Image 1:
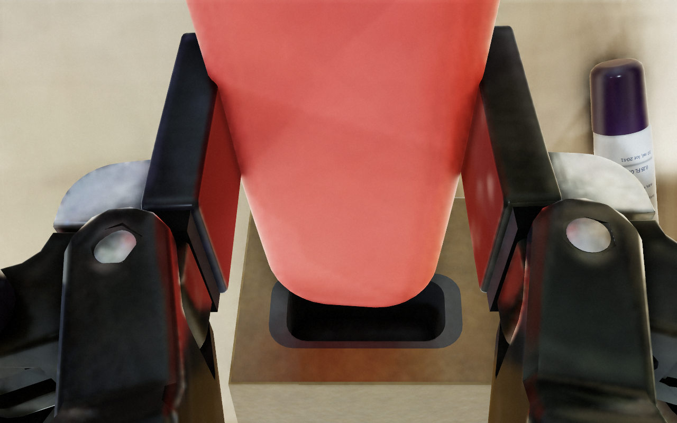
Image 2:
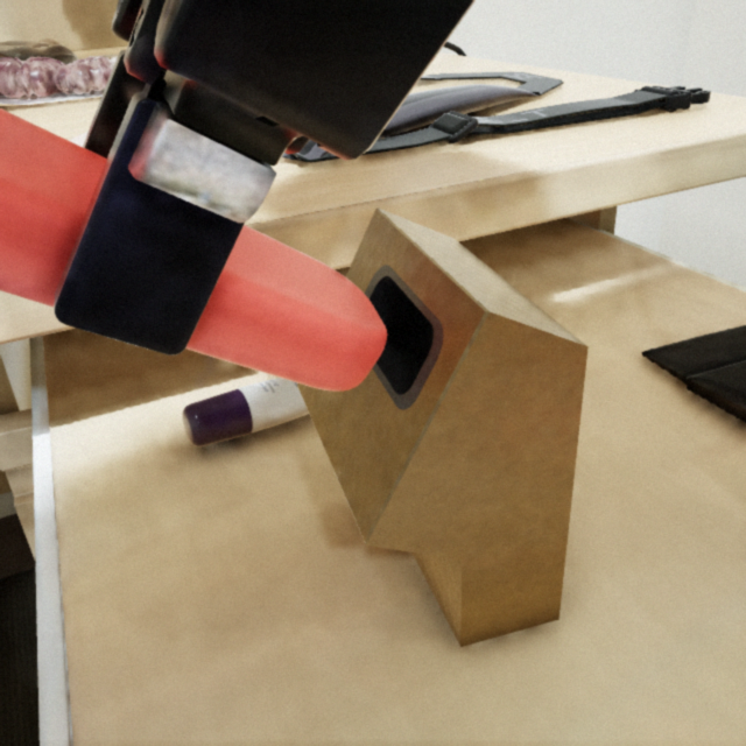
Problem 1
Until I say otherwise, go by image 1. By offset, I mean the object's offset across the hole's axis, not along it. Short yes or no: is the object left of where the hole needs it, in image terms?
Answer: Yes
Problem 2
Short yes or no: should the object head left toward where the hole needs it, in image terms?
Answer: No
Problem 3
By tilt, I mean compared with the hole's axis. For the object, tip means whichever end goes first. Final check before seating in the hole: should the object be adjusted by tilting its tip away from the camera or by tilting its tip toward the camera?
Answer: It should be adjusted by tilting its tip 6° toward the camera.
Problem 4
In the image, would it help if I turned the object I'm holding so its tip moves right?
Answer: No
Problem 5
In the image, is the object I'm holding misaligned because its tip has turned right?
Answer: Yes
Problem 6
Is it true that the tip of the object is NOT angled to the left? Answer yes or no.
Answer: yes
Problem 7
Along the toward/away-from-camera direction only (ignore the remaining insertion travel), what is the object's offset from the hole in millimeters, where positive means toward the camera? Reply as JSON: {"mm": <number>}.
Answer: {"mm": -2.7}
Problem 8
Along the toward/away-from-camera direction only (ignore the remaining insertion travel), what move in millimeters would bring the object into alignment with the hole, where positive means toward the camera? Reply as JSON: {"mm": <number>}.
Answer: {"mm": 2.7}
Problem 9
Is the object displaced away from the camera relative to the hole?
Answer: Yes
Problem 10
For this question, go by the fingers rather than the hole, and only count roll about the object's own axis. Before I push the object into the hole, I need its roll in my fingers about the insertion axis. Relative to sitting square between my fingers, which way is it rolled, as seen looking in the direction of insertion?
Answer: Clockwise
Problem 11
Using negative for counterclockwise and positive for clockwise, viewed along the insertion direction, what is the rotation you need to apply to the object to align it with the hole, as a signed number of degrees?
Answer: -6°
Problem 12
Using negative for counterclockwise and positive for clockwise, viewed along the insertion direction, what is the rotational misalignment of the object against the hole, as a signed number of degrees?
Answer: +6°
